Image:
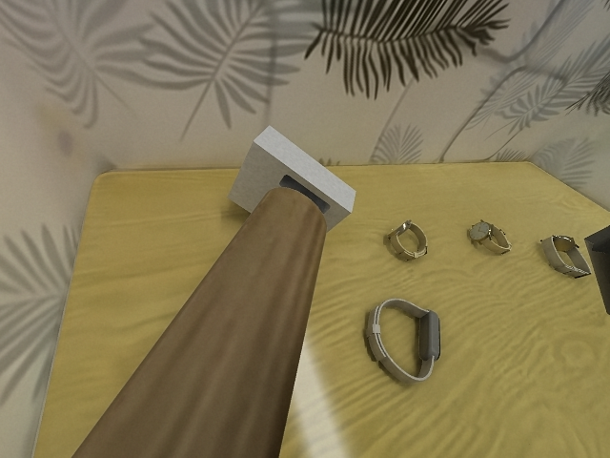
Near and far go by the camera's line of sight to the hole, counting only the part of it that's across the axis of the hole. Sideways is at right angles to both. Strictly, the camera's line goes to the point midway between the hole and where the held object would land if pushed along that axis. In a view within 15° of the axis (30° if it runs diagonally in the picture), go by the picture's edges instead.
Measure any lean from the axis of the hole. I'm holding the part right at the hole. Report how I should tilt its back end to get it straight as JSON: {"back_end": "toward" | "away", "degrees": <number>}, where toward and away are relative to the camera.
{"back_end": "away", "degrees": 9}
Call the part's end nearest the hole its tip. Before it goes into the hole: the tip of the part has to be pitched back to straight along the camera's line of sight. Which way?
Toward the lens
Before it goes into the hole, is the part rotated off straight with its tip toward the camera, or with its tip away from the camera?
It's rotated with its tip away from the camera.
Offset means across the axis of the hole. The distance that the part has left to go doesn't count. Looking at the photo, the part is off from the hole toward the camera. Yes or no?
Yes
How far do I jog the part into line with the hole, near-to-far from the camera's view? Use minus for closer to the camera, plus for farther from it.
+15.0 mm
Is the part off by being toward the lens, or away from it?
Toward the lens, 15.0 mm.
